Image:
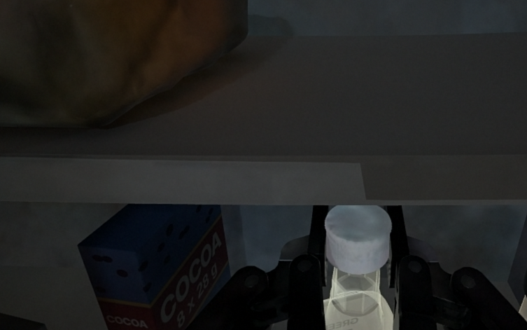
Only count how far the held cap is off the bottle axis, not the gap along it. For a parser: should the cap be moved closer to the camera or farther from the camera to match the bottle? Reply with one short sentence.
It should be moved farther from the camera.
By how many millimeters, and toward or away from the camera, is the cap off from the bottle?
4 mm toward the camera.
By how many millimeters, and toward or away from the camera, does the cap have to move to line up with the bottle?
4 mm away from the camera.
